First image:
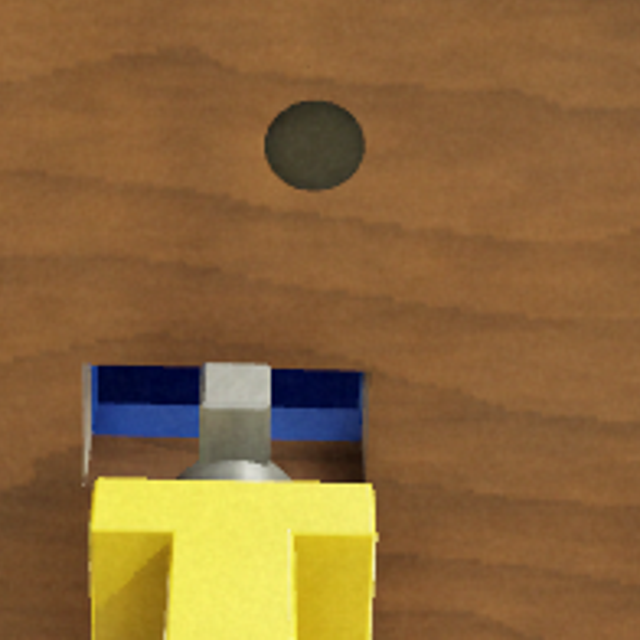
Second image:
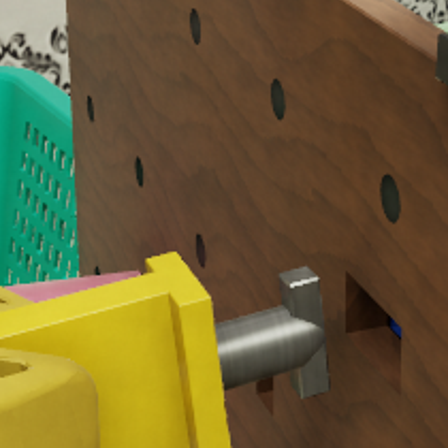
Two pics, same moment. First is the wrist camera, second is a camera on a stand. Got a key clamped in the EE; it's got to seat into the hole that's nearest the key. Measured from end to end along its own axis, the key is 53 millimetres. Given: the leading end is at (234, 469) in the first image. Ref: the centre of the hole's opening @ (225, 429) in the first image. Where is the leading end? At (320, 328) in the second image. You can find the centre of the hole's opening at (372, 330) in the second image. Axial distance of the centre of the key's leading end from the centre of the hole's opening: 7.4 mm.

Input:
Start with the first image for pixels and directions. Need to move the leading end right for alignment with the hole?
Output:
No

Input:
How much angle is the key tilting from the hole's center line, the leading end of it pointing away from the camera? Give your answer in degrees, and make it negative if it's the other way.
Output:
-6

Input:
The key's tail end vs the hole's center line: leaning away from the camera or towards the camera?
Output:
Away

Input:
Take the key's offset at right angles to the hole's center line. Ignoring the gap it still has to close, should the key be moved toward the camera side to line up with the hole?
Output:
No
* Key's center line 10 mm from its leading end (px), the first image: (232, 588)
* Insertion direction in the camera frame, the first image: [0.03, -0.39, 0.92]
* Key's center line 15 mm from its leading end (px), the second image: (203, 362)
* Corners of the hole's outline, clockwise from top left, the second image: (346, 271), (401, 329), (400, 394), (346, 332)
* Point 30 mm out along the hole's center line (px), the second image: (139, 376)
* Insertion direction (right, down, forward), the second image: [0.90, -0.11, 0.43]
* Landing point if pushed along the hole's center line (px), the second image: (374, 317)
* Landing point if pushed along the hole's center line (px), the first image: (236, 401)
